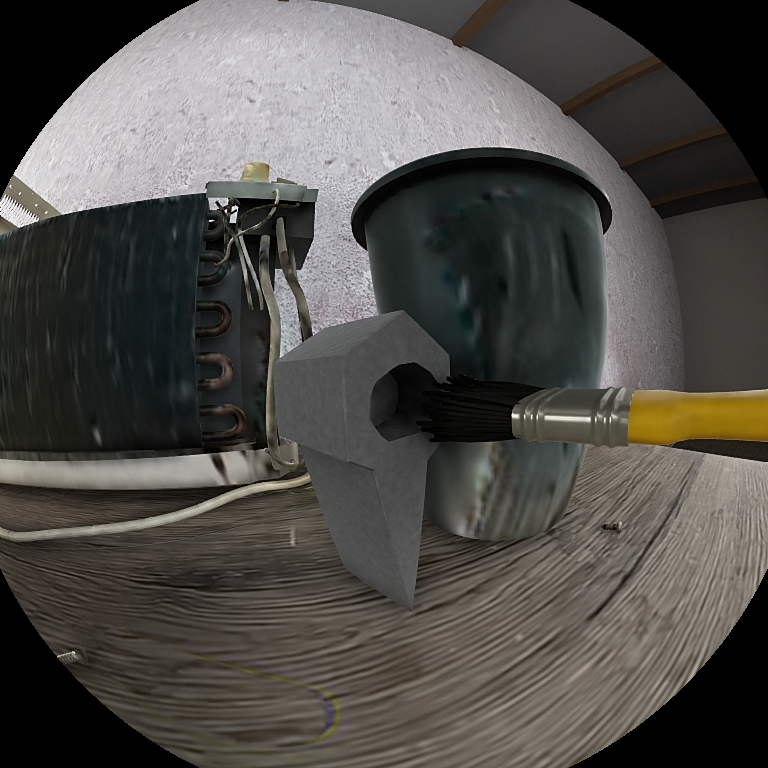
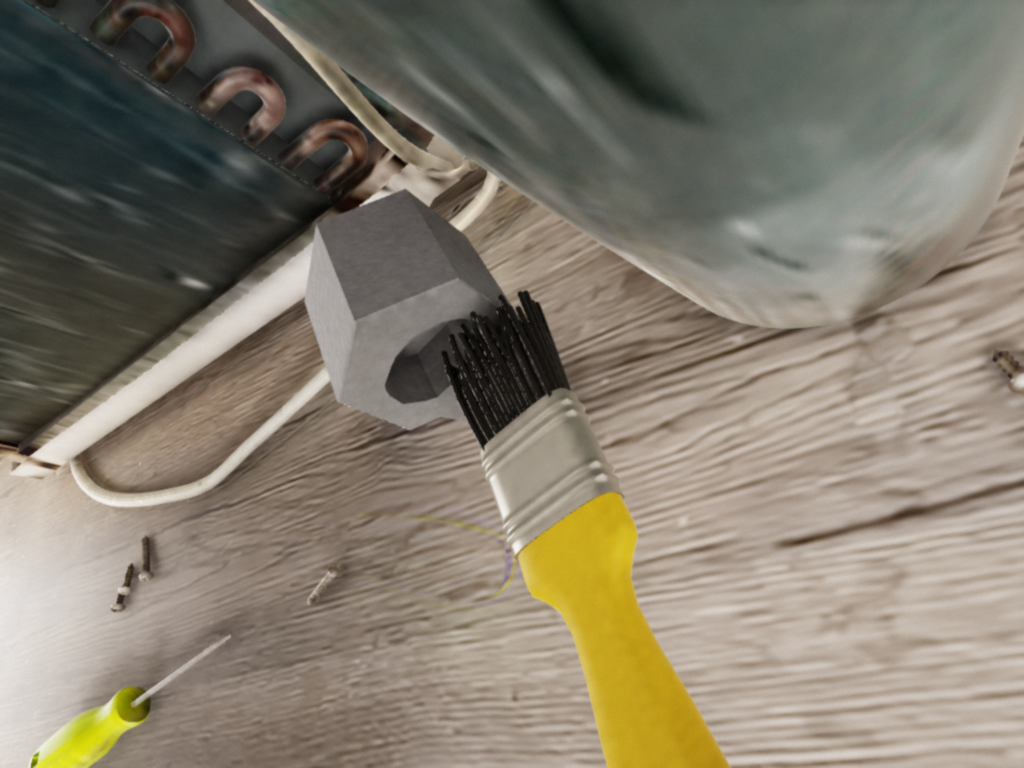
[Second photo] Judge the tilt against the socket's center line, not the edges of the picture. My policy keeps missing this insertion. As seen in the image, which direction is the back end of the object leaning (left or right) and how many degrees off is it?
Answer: Left, 6 degrees
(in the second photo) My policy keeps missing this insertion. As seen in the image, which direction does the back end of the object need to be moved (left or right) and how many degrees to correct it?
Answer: Right, 6 degrees
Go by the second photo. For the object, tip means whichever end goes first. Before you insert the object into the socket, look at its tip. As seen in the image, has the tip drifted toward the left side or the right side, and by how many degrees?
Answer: The right side, 6 degrees
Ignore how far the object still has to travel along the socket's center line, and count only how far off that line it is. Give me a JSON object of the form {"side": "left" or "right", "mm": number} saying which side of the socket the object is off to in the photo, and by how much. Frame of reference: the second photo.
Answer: {"side": "right", "mm": 16.2}
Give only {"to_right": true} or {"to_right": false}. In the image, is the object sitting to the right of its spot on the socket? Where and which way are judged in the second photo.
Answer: {"to_right": true}
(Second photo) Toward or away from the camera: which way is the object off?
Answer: Toward the camera
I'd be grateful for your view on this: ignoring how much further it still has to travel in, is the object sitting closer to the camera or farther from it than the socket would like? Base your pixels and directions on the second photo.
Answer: closer
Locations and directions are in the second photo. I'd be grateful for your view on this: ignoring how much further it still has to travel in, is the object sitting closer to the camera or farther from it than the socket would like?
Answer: closer
